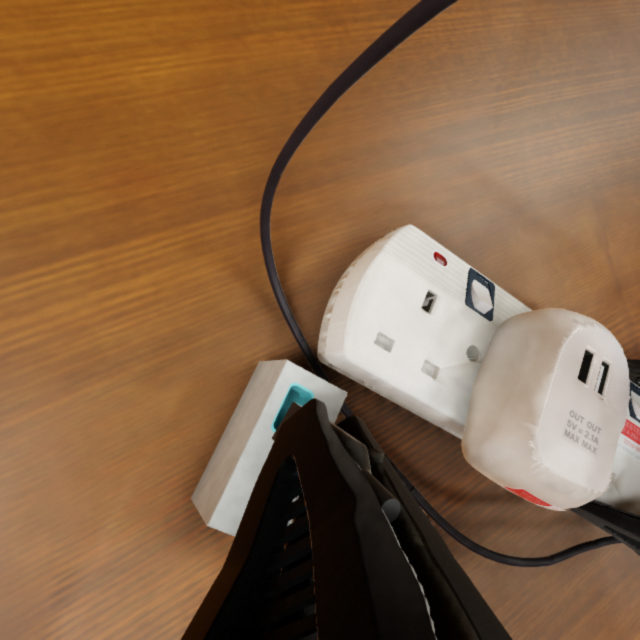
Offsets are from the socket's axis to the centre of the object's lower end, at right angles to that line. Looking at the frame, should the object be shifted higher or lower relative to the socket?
Higher

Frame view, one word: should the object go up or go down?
up

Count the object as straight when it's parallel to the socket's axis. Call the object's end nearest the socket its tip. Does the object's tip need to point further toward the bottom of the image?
Yes

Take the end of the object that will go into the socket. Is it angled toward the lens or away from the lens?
Toward the lens

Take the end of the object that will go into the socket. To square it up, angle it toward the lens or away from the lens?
Away from the lens

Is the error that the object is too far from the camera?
No

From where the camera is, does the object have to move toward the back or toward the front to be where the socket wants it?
back
